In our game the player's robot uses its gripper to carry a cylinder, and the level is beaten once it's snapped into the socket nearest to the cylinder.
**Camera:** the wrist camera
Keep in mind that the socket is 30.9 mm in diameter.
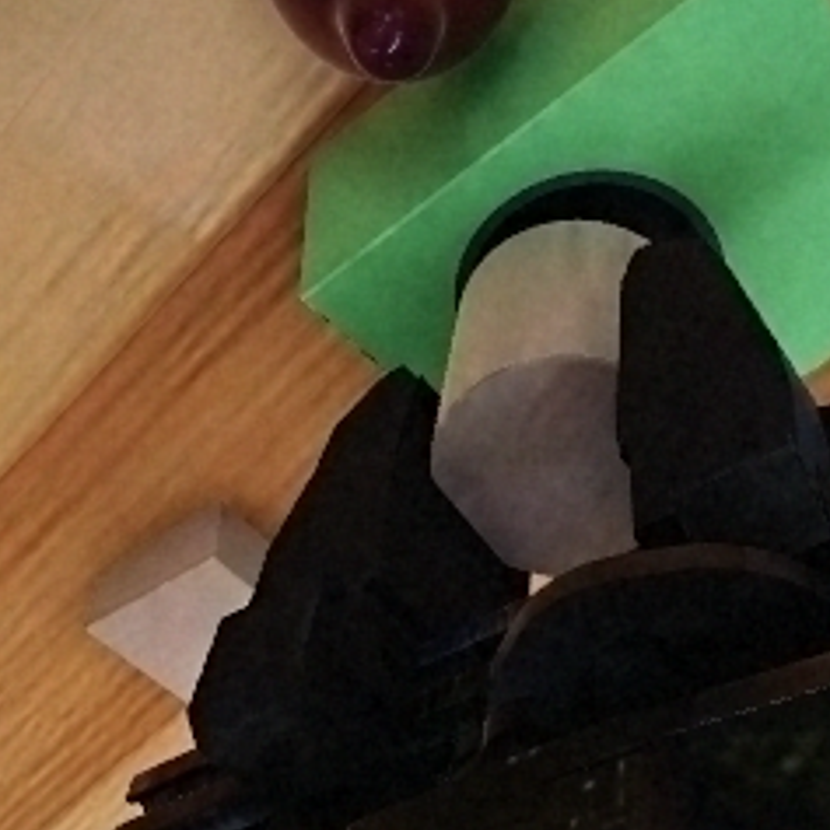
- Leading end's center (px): (578, 326)
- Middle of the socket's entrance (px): (591, 292)
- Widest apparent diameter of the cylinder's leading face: 240 px
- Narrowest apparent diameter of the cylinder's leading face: 206 px
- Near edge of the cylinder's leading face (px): (557, 218)
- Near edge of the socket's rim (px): (570, 186)
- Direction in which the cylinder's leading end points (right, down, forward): [0.03, -0.59, 0.80]
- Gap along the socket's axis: 7 mm
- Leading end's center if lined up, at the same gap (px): (598, 326)
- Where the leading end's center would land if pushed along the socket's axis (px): (571, 293)
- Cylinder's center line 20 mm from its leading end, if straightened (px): (599, 431)

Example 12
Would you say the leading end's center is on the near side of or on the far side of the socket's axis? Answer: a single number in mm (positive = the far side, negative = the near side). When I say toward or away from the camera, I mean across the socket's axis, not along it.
-1

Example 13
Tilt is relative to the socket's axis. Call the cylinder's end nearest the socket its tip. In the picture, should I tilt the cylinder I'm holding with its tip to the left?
Yes

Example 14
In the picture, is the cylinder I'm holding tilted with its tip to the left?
No

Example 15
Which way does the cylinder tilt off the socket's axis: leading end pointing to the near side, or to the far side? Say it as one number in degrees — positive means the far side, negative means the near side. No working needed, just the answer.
6

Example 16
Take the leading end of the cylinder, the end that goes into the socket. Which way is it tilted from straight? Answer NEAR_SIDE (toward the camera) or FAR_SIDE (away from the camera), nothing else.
FAR_SIDE
